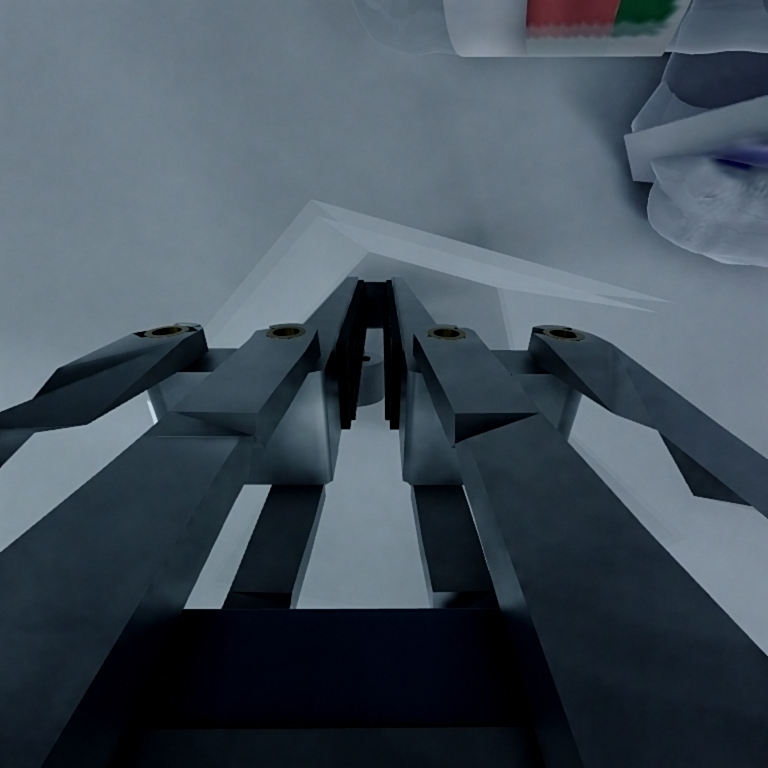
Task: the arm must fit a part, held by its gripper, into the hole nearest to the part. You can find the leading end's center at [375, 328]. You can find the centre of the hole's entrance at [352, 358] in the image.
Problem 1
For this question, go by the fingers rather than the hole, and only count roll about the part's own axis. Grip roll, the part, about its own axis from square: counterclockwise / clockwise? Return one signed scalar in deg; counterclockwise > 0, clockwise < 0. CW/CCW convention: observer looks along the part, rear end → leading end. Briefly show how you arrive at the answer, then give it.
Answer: Across its leading end, its midline runs from [358, 328] to [392, 328]
Square in the fingers, that would run from [358, 328] to [392, 328]
So it's rolled about 0°
So: 0
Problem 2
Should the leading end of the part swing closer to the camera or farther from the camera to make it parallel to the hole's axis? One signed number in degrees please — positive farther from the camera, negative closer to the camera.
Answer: +11
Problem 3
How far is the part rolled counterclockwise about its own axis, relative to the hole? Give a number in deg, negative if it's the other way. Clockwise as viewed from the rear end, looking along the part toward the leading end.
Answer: +2
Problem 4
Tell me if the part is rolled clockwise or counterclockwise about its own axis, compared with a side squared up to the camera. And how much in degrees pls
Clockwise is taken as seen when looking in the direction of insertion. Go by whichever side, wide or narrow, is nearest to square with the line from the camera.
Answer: Clockwise, 1°
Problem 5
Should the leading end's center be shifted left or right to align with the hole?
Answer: Left
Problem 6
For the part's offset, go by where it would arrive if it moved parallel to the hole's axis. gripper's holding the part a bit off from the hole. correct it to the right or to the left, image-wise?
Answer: to the left
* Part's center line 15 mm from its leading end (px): [375, 292]
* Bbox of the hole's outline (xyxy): [333, 356, 370, 361]
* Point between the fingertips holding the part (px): [375, 306]
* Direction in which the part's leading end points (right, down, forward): [0.00, 0.99, 0.14]
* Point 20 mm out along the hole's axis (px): [350, 311]
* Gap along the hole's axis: 12.6 mm
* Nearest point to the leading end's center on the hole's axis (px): [351, 329]
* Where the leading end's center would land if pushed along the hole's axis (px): [375, 357]
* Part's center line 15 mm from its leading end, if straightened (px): [374, 292]
